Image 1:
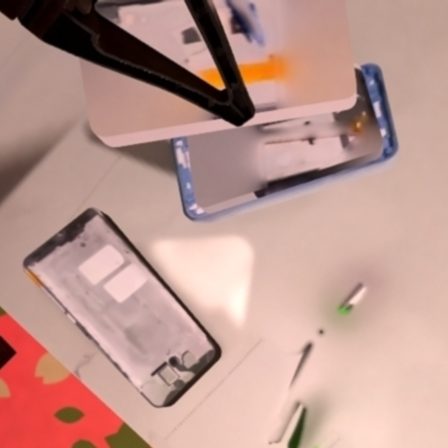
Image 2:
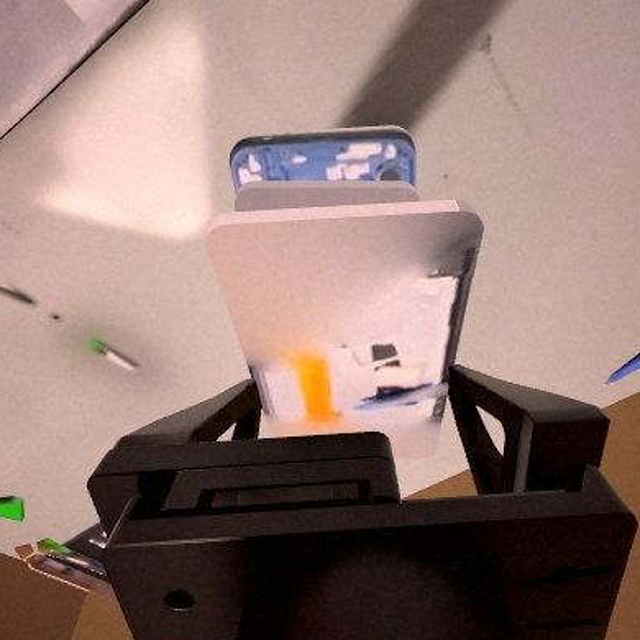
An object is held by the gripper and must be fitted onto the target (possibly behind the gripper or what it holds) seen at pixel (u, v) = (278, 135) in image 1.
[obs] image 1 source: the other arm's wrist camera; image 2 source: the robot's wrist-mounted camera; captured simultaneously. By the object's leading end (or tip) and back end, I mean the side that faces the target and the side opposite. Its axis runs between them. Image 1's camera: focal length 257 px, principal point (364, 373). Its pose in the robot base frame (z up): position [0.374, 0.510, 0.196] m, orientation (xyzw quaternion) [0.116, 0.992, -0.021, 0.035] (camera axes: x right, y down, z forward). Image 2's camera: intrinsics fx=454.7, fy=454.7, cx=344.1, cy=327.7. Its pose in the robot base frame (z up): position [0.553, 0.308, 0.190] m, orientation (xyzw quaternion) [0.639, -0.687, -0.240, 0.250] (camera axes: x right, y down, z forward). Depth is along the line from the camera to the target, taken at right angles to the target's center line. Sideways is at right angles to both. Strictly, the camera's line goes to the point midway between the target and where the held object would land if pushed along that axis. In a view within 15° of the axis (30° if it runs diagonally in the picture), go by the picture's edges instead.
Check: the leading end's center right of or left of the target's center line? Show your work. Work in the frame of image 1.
Leading end at (227, 64), target at (278, 135)
Gap along the axis ≈ 41.7 mm
Pushed straight on, it lands at (261, 133)
Its miss has a component of 15.1 px left
Scale that way ≈ 1.35 px/mm
Offset = 15.1 / 1.35 = 11.2 mm
Answer: left
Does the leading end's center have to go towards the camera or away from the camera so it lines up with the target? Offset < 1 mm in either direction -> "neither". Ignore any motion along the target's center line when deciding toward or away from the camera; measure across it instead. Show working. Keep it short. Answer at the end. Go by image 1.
Image 1: leading end at (227, 64), target at (278, 135)
Image 2: leading end at (352, 366), target at (338, 324)
Let g be the gap along the axis, d the offset away from image 1's camera, and s the offset to the right in image 1
s ≈ -11.2 mm
In image 1 it looks 36.0 mm out along the axis: 0.74 g + 0.67 d + 0.02 s = 36.0
In image 2 it looks 4.9 mm across the axis (right is positive): 0.97 d + 0.23 s = 4.9
Solving: g = 42.0 mm, d = 7.7 mm
Answer: towards
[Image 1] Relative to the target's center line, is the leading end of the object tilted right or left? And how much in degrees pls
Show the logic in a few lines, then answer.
Leading end at (227, 64)
10 mm back along its center line: (218, 41)
If it were straight, that would be at (216, 42)
The difference has a component of 2.3 px right
At about 1.83 px/mm, that's 2.3 / 1.83 = 1.3 mm
Its back end leans asin(1.3 / 10) = 7° that way, so its leading end points left
Answer: left, 7°
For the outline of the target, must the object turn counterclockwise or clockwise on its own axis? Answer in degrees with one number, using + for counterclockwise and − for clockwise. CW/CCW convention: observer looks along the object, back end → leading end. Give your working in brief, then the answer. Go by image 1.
Across its leading end, its midline runs from (92, 84) to (353, 46)
Matched to the target, that would run from (92, 84) to (353, 46)
So it's rolled about 0°
Answer: 0
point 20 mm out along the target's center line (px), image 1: (266, 106)
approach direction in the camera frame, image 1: [0.08, 0.03, 1.00]
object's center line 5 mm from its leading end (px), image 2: (352, 376)
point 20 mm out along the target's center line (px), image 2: (339, 352)
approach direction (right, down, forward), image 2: [-0.04, -0.65, 0.76]
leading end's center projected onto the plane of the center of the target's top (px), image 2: (347, 304)
